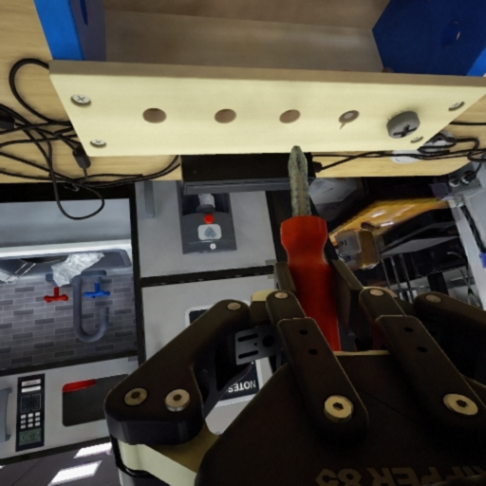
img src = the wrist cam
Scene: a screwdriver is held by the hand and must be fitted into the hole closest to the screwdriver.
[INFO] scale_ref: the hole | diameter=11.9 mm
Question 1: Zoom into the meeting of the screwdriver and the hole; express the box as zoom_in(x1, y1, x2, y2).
zoom_in(240, 80, 360, 200)
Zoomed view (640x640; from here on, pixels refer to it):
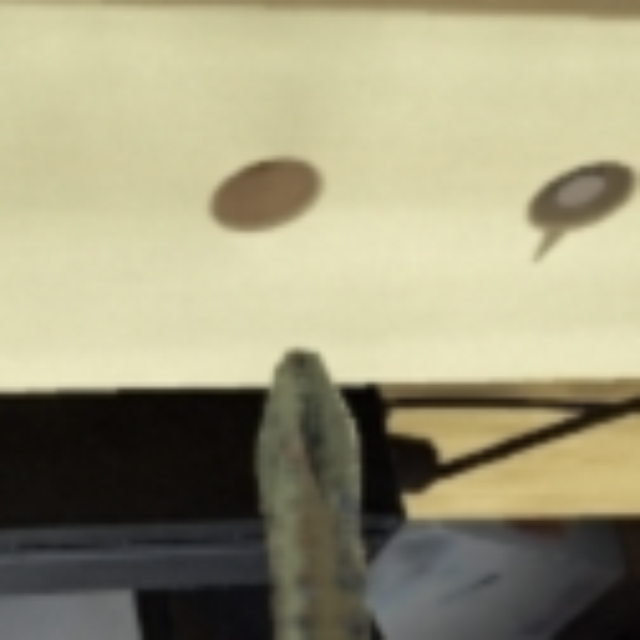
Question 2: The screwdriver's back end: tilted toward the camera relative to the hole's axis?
Yes
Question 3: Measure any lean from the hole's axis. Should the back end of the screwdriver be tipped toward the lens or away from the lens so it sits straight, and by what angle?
Away from the lens, 8°
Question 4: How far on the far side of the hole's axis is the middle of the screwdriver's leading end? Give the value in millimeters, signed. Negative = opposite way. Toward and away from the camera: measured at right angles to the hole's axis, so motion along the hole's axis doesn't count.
+4
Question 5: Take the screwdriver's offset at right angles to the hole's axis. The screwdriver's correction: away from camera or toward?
Toward the camera.
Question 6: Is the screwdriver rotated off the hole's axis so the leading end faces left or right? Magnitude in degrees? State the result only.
5° right
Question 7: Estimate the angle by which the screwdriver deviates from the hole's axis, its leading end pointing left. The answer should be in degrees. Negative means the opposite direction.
-5
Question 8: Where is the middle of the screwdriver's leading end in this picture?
(298, 358)
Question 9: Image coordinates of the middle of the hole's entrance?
(266, 197)
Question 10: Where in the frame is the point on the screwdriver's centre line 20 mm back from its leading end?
(311, 507)
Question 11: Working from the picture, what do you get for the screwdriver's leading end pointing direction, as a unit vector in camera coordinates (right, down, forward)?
[-0.01, -0.93, 0.37]
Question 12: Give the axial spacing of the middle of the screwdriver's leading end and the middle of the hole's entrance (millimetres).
19
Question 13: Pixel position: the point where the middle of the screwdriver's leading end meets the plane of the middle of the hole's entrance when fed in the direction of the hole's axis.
(268, 215)
